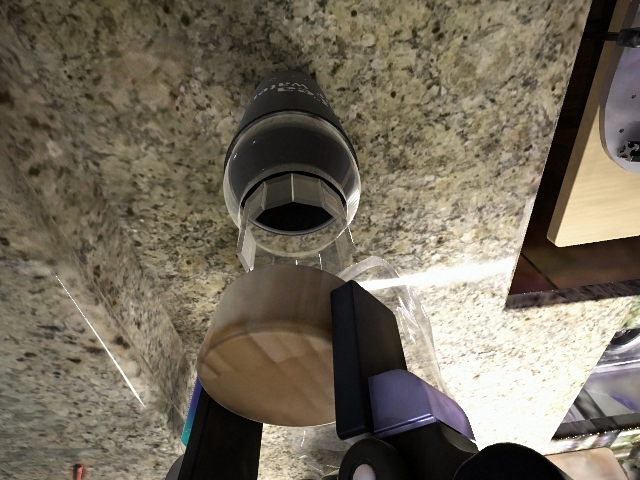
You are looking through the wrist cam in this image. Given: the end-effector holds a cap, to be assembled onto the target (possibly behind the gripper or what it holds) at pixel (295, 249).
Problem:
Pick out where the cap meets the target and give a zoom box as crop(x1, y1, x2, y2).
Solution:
crop(150, 150, 470, 470)
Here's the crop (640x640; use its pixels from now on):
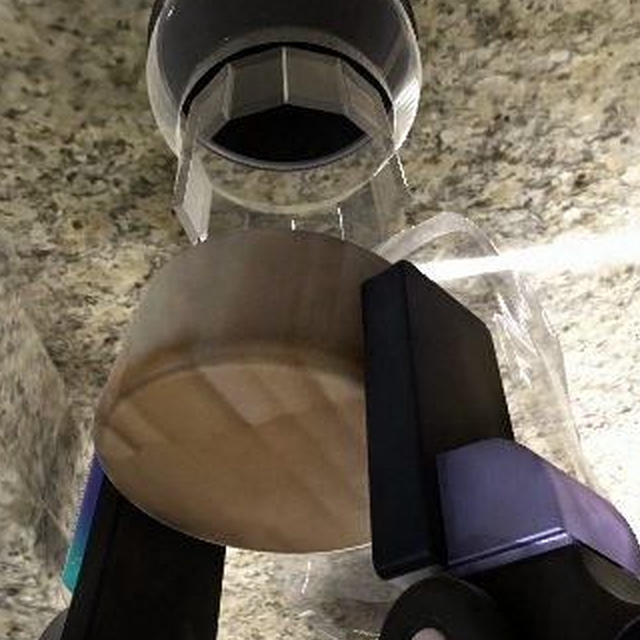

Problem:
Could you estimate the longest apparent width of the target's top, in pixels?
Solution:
234 px

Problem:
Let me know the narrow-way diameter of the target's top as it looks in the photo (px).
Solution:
189 px

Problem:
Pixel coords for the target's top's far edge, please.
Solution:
(294, 286)

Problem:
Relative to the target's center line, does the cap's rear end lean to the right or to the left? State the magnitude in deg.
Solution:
left, 8°

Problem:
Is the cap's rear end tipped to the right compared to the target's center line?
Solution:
no

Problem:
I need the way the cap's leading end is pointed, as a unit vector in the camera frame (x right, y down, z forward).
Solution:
[0.06, -0.58, 0.81]

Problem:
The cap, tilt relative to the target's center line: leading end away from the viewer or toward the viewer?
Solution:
toward

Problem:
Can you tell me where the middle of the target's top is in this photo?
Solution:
(291, 199)

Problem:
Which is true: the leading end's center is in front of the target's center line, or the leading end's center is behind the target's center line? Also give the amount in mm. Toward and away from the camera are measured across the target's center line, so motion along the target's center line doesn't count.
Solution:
behind, 12.1 mm

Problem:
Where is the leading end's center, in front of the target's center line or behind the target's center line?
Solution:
behind

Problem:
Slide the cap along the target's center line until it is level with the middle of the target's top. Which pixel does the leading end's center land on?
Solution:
(286, 251)

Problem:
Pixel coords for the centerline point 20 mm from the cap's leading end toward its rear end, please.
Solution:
(272, 452)
